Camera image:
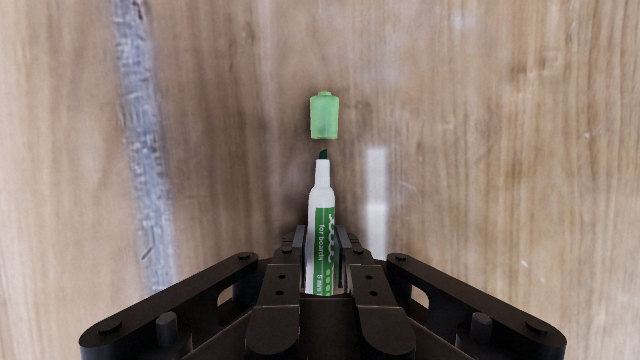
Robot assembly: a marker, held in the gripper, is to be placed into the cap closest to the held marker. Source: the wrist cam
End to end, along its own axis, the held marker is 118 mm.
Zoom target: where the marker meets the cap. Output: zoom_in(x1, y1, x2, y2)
zoom_in(290, 110, 390, 210)
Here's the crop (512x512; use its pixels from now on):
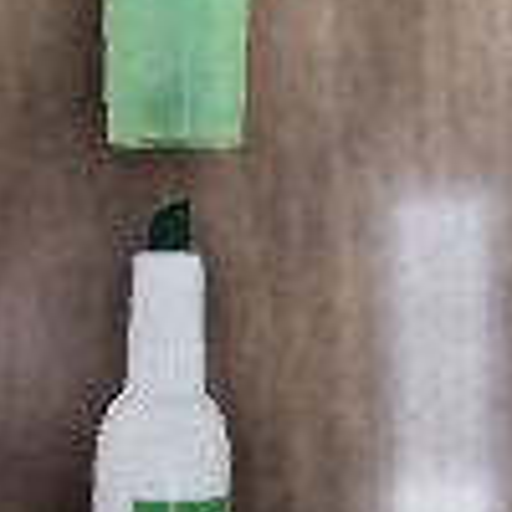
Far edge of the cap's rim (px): (174, 146)
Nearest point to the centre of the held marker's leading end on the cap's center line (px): (173, 197)
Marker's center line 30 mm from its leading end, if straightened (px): (172, 446)
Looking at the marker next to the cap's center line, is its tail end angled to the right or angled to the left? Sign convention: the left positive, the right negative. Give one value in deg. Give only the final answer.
1
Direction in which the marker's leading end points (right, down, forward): [0.03, -1.00, -0.08]
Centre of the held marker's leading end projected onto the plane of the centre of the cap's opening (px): (177, 144)
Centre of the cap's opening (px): (174, 143)
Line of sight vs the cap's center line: 85°
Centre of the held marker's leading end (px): (176, 198)
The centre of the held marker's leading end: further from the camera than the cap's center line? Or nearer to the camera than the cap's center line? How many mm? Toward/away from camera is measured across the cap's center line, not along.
Hard to tell from this view: probably between 21.0 mm nearer and 9.0 mm further. I'd look again from closer, or from another side.
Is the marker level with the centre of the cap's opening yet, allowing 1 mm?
No
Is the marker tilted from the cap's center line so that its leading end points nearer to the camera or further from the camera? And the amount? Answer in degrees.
Further, 1°
